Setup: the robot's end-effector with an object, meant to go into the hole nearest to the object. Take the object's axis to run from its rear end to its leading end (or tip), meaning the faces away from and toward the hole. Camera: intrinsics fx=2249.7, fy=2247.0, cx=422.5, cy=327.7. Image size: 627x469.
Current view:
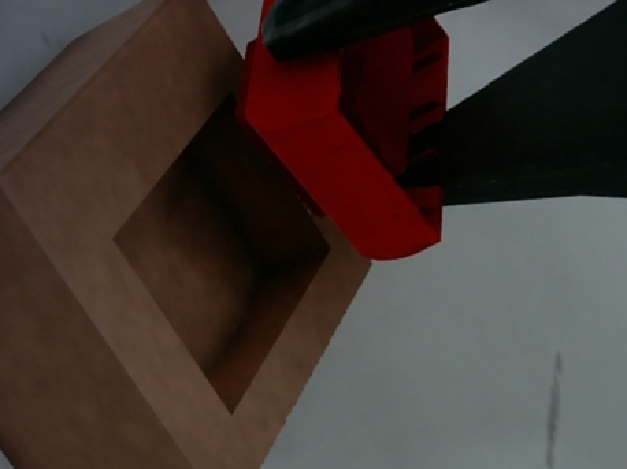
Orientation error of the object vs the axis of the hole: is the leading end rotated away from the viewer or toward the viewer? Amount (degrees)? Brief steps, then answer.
If it were straight, the object would be seen about 65° from end-on
It's seen about 67° from end-on
Its rear end leans 67 - 65 = 2° away from the viewer, so its leading end points toward the viewer
So: 2 deg toward
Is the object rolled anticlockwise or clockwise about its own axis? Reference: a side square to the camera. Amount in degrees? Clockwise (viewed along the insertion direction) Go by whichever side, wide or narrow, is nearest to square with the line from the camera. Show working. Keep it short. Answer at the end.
Across its leading end, its midline runs from (239, 77) to (327, 182)
Square to the camera, that would run from (247, 64) to (320, 196)
So it's rolled about 27° anticlockwise
So: 27 deg anticlockwise
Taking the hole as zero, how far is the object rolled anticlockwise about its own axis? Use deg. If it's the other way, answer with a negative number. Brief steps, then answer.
Across its leading end, its midline runs from (239, 77) to (327, 182)
Matched to the hole, that would run from (243, 67) to (324, 192)
So it's rolled about 16° anticlockwise
So: 16
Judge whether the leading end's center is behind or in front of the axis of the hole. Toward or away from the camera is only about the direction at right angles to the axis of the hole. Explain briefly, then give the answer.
Leading end at (284, 130), hole at (231, 244)
Gap along the axis ≈ 7.1 mm
Pushed straight in, it lands at (252, 147)
Its miss has a component of 62.5 px away from the viewer
Scale that way ≈ 2.6 px/mm
Offset = 62.5 / 2.6 = 24.0 mm
So: behind
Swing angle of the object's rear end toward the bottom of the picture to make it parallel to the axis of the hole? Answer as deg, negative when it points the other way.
1
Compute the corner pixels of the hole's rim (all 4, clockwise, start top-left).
(230, 90), (331, 248), (231, 415), (112, 238)
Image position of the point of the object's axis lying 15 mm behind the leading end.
(354, 92)
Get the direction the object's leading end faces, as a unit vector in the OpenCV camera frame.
[-0.83, 0.41, 0.37]
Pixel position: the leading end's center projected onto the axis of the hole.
(264, 227)
